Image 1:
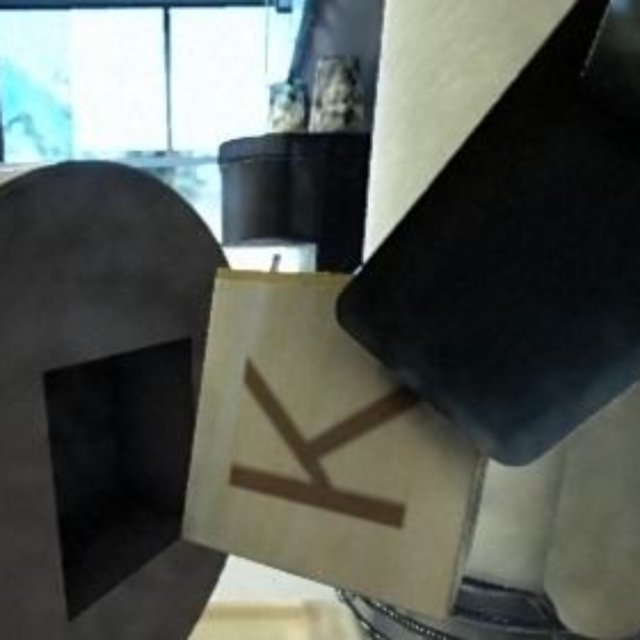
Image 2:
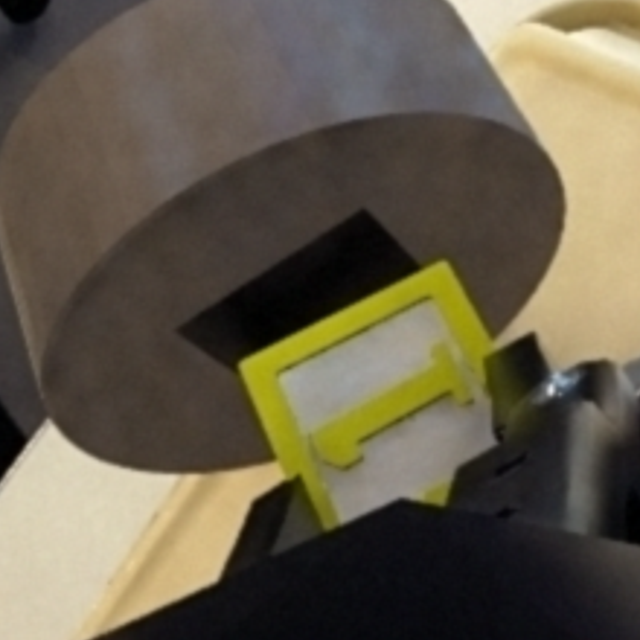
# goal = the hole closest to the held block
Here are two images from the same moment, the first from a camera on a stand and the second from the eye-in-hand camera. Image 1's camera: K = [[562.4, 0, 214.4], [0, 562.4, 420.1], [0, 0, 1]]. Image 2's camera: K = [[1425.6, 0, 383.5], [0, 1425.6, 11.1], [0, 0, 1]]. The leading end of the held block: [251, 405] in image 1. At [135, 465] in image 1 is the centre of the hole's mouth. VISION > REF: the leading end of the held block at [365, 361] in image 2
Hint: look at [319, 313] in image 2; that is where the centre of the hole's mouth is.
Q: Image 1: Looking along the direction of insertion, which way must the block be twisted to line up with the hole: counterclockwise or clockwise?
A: counterclockwise
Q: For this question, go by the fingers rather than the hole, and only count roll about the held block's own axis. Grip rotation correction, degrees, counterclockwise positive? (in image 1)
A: +10°
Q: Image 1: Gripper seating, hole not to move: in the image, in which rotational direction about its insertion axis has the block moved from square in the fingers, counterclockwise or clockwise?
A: Clockwise
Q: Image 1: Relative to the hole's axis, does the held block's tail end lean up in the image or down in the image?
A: down
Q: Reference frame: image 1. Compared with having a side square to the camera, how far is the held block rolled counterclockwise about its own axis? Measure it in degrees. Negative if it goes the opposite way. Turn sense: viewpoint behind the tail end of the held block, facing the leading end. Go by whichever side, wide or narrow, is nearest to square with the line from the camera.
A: 5
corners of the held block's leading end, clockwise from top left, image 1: [215, 267], [305, 306], [275, 500], [179, 539]
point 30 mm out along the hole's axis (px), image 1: [335, 508]
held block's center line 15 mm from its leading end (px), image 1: [361, 425]
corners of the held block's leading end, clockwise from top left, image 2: [237, 363], [445, 258], [475, 359], [293, 453]
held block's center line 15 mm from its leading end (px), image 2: [412, 458]
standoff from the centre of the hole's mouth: 16.0 mm
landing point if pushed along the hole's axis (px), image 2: [322, 268]
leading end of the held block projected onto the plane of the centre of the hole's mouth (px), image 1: [154, 392]
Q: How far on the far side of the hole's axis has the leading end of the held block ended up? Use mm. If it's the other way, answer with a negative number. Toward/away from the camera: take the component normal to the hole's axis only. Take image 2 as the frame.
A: -10.6
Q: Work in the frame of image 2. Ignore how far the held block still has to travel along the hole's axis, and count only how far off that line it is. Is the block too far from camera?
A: No
